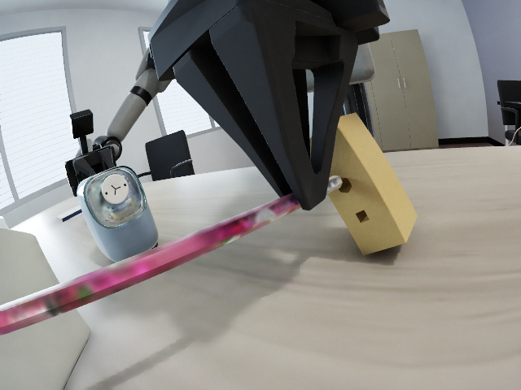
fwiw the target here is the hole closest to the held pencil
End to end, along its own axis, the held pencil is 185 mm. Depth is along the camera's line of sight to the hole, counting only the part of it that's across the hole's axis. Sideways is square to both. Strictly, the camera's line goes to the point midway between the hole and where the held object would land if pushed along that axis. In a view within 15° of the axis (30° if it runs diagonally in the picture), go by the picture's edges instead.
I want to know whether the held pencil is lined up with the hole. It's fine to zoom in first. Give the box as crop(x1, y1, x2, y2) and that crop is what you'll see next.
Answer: crop(300, 120, 400, 220)
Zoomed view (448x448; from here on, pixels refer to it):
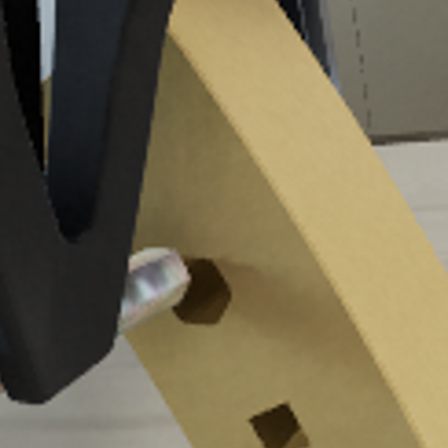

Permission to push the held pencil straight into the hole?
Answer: Not yet. Tilt the held pencil's tail end 5.9° down in the image and 3.6° away from the camera, pivoting on its leading end. Shift the held pencil 3.8 mm down in the image. Then slide it straight in.

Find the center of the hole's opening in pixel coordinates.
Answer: (195, 291)

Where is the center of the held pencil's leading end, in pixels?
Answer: (165, 275)

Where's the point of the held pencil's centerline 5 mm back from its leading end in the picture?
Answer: (145, 284)

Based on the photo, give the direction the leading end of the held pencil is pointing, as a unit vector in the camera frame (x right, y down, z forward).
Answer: [0.73, -0.27, 0.63]

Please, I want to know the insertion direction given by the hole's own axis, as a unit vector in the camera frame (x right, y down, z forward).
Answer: [0.70, -0.38, 0.61]

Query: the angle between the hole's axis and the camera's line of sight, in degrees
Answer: 34.3°

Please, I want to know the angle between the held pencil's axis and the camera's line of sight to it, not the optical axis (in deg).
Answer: 32.2°

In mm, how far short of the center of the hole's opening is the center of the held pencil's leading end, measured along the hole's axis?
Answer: 3.0 mm

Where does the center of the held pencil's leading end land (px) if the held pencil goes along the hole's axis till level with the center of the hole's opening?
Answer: (176, 267)

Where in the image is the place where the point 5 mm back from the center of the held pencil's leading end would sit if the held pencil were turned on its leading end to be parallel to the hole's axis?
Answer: (146, 289)
